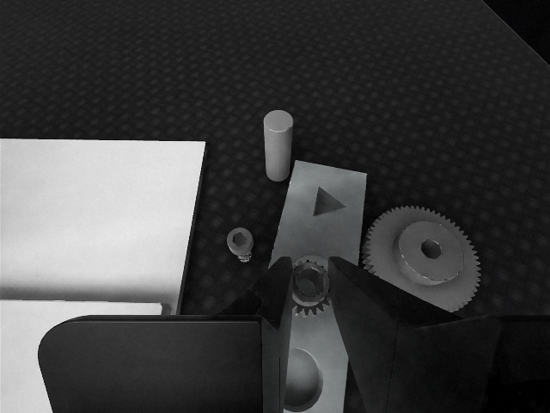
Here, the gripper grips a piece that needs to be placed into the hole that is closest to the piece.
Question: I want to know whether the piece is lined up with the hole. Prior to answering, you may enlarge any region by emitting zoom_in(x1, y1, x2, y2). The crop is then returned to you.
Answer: zoom_in(230, 220, 360, 350)
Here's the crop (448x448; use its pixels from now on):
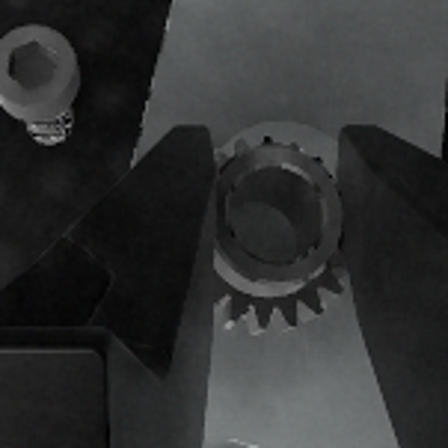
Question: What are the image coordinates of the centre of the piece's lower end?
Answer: (256, 242)
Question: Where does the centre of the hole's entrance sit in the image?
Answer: (285, 199)
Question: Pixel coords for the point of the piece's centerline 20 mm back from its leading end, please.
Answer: (275, 213)
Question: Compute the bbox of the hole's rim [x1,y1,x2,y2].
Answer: [204, 121, 367, 284]
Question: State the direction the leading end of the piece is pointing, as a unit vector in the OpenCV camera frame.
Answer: [-0.01, 0.44, 0.90]
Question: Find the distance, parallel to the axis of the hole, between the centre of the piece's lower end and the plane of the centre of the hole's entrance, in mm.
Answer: Unclear when looking along the axis: about 8 to 24 mm. A look from the side would help.
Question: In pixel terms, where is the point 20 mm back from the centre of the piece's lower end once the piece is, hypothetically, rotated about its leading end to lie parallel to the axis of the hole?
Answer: (273, 209)
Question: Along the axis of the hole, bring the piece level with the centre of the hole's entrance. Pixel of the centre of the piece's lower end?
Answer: (247, 259)
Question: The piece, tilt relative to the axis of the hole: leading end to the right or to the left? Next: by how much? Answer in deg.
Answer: Left, 1°
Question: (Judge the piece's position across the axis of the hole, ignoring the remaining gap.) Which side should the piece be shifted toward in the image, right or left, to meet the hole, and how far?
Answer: Right, 6.0 mm
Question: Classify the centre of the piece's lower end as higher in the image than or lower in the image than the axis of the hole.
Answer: Lower
